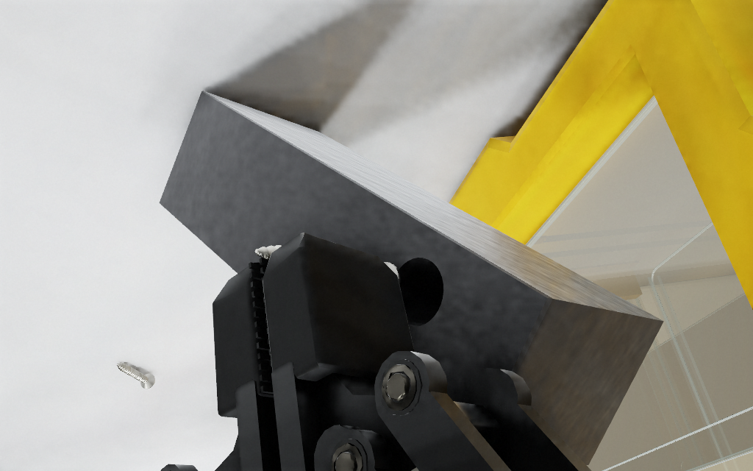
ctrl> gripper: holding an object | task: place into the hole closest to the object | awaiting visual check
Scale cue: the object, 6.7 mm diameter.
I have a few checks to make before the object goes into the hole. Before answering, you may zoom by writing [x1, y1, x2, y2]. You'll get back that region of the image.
[220, 130, 480, 390]
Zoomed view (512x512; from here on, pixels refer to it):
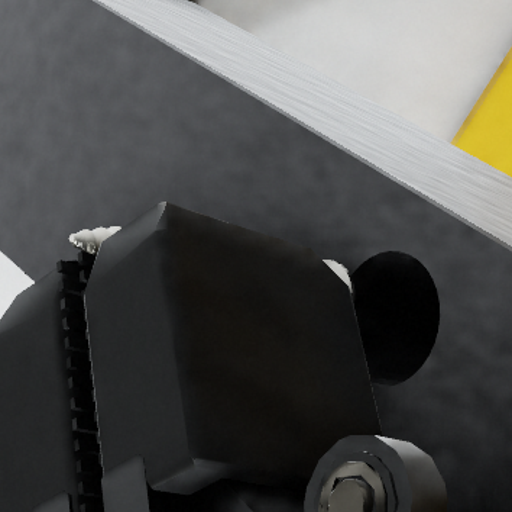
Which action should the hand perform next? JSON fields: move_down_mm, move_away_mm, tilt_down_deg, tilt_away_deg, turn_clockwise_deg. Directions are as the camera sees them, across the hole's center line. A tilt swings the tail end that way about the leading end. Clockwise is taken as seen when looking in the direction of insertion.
{"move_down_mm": 0.4, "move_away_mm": -6.4, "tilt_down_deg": 3, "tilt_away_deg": 0, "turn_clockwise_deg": 0}
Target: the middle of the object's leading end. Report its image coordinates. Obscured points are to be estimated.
[324, 302]
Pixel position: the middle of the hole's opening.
[386, 318]
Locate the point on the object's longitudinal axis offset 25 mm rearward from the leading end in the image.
[76, 239]
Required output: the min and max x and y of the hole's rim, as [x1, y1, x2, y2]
[336, 251, 439, 386]
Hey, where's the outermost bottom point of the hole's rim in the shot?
[374, 386]
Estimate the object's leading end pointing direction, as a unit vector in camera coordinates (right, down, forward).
[0.67, 0.21, 0.71]
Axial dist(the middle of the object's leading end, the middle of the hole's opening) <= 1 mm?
yes
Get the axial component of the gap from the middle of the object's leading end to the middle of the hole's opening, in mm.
0 mm
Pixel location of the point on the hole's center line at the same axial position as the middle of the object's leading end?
[383, 318]
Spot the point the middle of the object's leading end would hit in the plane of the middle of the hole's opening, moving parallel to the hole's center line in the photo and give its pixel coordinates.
[326, 302]
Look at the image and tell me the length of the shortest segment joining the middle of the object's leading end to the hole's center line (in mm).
6 mm
